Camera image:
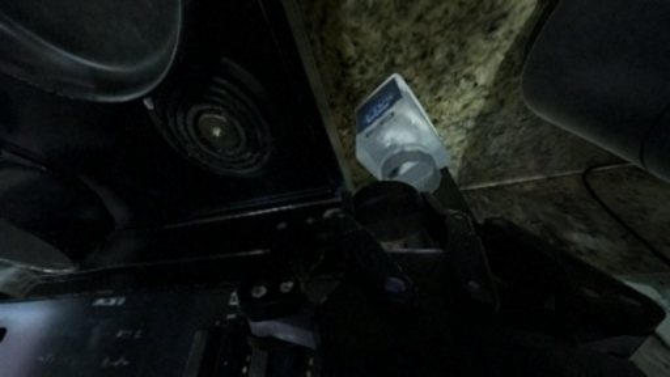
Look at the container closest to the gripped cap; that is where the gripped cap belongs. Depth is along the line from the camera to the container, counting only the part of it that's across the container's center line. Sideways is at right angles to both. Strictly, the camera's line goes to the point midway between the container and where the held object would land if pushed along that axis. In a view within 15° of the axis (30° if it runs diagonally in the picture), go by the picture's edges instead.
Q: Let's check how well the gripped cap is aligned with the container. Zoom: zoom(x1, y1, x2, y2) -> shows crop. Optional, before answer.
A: zoom(300, 120, 470, 290)
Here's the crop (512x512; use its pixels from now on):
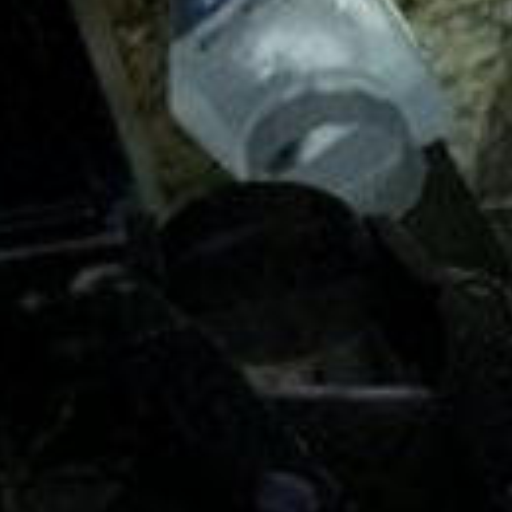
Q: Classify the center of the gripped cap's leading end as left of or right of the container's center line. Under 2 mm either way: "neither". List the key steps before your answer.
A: Leading end at [256, 252], container at [336, 188]
Gap along the axis ≈ 27.5 mm
Pushed straight on, it lands at [246, 184]
Its miss has a component of 87.5 px left
Scale that way ≈ 3.52 px/mm
Offset = 87.5 / 3.52 = 24.9 mm
Answer: left
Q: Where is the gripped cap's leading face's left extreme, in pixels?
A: [156, 271]
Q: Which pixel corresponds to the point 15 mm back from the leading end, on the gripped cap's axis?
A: [263, 300]
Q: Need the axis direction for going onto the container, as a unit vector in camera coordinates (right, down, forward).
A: [0.07, -0.68, 0.73]
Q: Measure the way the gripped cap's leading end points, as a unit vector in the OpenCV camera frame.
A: [0.05, -0.74, 0.68]
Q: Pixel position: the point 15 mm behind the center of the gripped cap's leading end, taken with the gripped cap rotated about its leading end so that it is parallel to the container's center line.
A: [263, 297]
